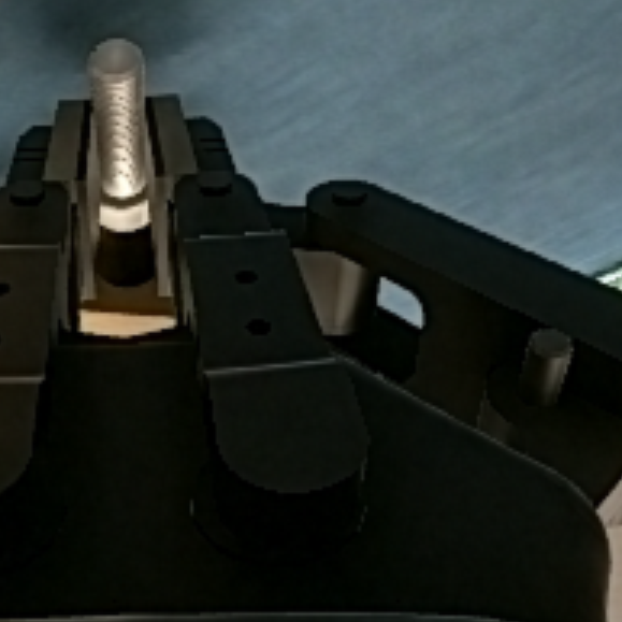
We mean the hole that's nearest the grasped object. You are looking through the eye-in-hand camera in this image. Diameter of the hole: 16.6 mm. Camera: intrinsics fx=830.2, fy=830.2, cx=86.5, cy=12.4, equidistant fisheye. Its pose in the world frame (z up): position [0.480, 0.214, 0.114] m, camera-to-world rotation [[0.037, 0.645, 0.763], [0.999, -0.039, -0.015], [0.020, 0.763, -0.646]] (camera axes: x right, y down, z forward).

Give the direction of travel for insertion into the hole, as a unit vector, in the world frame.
[0.99, 0.17, 0.00]

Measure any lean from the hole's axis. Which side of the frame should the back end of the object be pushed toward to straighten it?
Left

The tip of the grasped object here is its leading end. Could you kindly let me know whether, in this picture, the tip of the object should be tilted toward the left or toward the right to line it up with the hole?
The tip should be tilted toward the right.

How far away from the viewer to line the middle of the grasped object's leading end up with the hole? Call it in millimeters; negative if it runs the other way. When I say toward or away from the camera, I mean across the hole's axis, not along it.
-10.6

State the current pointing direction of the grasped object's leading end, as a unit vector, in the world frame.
[1.00, 0.03, 0.05]

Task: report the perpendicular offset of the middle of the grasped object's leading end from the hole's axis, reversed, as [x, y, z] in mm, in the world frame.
[0.0, 0.2, 11.0]

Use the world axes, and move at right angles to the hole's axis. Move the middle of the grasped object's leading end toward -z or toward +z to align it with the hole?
+z
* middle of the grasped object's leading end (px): (123, 201)
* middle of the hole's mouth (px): (128, 251)
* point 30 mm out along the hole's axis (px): (101, 188)
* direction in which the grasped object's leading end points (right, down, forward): [0.06, 0.68, 0.73]
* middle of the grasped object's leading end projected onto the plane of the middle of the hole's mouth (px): (125, 206)
